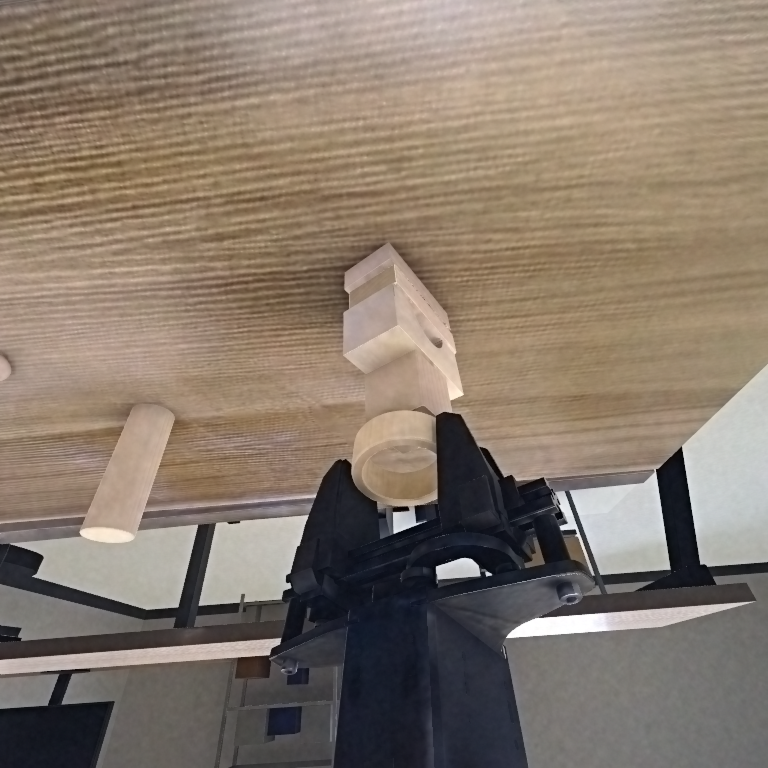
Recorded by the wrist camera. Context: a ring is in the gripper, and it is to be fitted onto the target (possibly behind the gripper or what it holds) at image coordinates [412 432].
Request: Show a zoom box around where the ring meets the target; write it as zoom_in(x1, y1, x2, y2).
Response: zoom_in(280, 350, 500, 570)
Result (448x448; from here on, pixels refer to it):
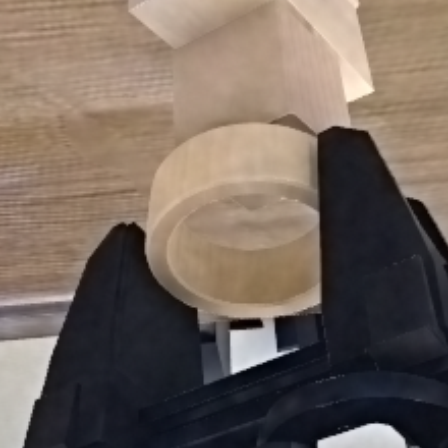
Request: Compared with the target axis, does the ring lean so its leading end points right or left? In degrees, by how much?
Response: Right, 2°
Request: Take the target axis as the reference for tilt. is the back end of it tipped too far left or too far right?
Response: left
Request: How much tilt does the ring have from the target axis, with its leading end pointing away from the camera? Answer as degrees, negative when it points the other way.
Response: 14
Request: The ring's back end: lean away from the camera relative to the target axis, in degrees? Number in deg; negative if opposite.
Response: -14
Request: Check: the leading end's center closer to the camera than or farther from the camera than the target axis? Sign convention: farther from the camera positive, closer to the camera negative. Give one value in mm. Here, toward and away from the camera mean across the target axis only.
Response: -0.8
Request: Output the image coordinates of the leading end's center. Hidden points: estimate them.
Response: (251, 198)
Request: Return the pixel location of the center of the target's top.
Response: (269, 168)
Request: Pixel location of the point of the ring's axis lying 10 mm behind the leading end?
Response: (252, 236)
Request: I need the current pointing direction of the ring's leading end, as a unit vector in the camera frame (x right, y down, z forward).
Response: [0.02, -0.61, 0.79]
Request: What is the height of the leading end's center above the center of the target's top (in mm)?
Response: 7.1 mm
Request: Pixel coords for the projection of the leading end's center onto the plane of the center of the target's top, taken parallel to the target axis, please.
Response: (248, 168)
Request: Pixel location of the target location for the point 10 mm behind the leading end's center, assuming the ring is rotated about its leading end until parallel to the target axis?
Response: (255, 243)
